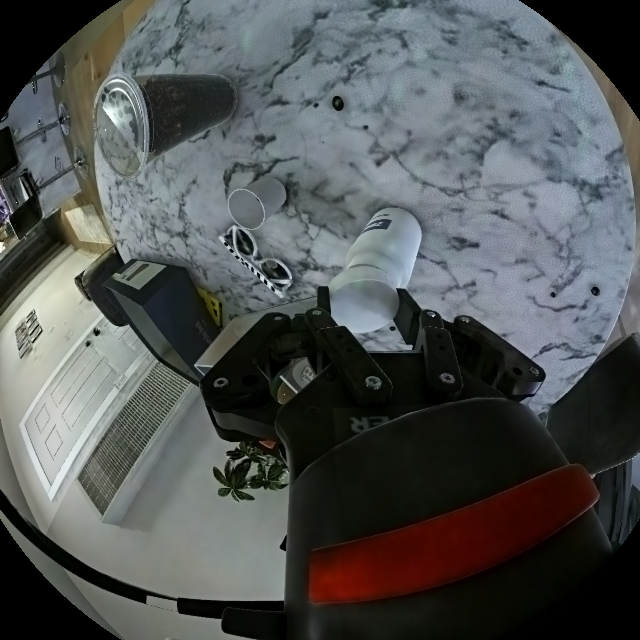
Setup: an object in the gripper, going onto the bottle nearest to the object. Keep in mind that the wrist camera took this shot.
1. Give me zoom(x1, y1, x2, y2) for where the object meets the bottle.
zoom(290, 230, 410, 350)
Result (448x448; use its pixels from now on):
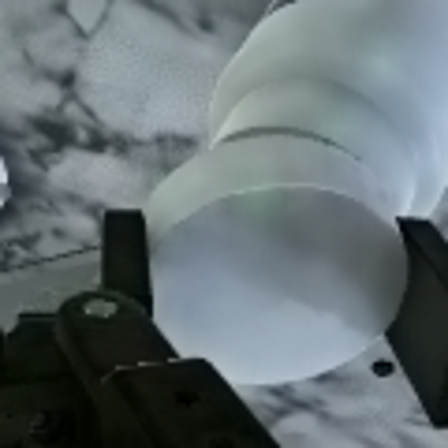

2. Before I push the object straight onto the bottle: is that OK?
No. Tilt the object's tail end 24 deg left and 9 deg to the far side, pivoting on its leading end. Move the object 2.3 mm right and 3.4 mm to the far side. Then push it straight on.

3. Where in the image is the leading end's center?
(265, 243)

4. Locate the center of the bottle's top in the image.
(292, 216)

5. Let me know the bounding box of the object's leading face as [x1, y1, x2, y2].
[133, 134, 394, 334]

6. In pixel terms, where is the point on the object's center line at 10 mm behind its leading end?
(272, 281)

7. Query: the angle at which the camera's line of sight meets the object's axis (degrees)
42 deg

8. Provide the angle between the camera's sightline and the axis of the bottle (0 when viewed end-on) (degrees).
42 deg

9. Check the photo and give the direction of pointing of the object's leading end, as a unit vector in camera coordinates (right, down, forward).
[0.00, -0.72, 0.69]

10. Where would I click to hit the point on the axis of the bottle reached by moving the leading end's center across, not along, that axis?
(270, 261)

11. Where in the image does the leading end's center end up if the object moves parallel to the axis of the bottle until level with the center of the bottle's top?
(288, 198)

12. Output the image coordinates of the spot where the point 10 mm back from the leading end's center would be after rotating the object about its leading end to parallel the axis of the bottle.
(247, 279)
